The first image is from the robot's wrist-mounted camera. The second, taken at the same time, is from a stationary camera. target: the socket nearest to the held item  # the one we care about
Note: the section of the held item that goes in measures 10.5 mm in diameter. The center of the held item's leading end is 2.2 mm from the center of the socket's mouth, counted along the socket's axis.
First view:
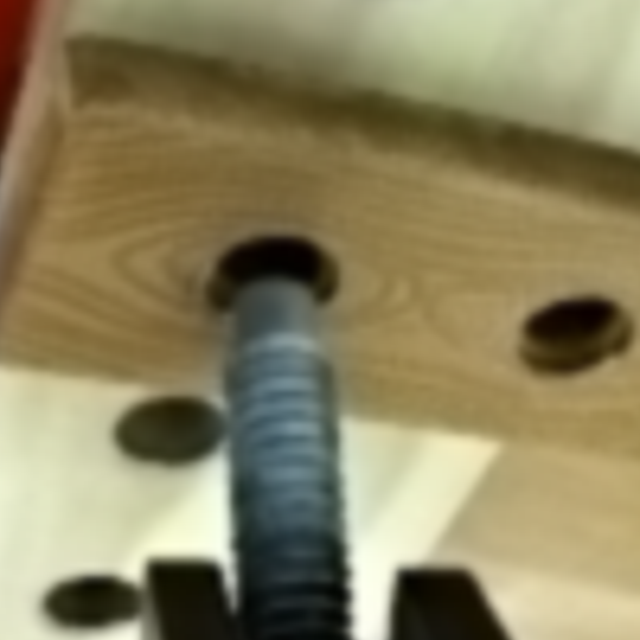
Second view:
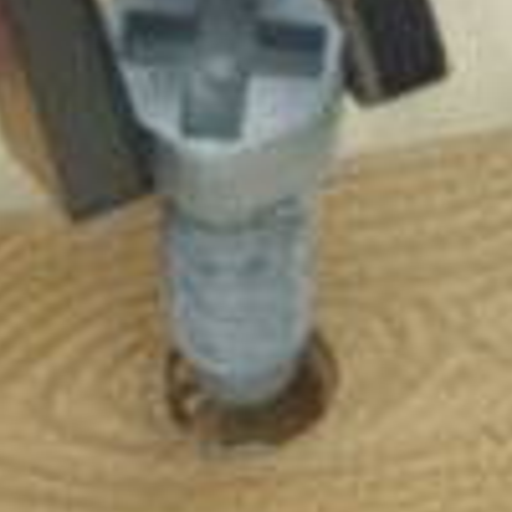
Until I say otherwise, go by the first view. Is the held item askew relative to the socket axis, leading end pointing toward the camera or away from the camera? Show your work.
If it were straight, the held item would be seen about 50° from end-on
It's seen about 56° from end-on
Its rear end leans 56 - 50 = 6° away from the camera, so its leading end points toward the camera
=> Toward

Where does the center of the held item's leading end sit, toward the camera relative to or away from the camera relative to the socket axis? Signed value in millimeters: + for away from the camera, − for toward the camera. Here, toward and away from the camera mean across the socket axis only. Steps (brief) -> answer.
The first view: leading end at (272, 297), socket at (271, 282)
The second view: leading end at (243, 361), socket at (247, 377)
Let g be the gap along the axis, d the offset away from the first view's camera, and s the offset to the right in the first view
s ≈ -0.1 mm
In the first view it looks 1.6 mm out along the axis: 0.76 g + 0.65 d = 1.6
In the second view it looks 1.2 mm out along the axis: 0.55 g - 0.71 d + 0.45 s = 1.2
Solving: g = 2.2 mm, d = -0.1 mm
=> -0.1

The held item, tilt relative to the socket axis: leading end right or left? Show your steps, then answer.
Leading end at (272, 297)
30 mm back along its center line: (290, 562)
If it were straight, that would be at (308, 543)
The difference has a component of 20.4 px left
At about 10.65 px/mm, that's 20.4 / 10.65 = 1.9 mm
Its rear end leans asin(1.9 / 30) = 4° that way, so its leading end points right
=> Right

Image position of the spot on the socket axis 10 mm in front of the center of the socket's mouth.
(283, 358)

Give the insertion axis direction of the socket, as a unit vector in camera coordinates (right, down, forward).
[-0.04, -0.85, 0.52]

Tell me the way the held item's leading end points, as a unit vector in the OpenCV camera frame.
[0.01, -0.91, 0.42]

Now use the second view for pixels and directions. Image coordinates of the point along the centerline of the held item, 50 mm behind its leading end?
(223, 59)

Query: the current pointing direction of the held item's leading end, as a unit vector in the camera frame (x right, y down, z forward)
[0.12, 0.41, 0.90]

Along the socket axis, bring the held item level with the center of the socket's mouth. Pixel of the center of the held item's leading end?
(245, 376)

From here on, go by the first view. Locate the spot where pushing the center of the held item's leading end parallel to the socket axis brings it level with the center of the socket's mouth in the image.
(270, 282)

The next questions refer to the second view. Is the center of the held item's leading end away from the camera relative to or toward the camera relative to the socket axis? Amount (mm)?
Away, 0.1 mm

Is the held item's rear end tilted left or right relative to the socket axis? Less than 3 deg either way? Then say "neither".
neither
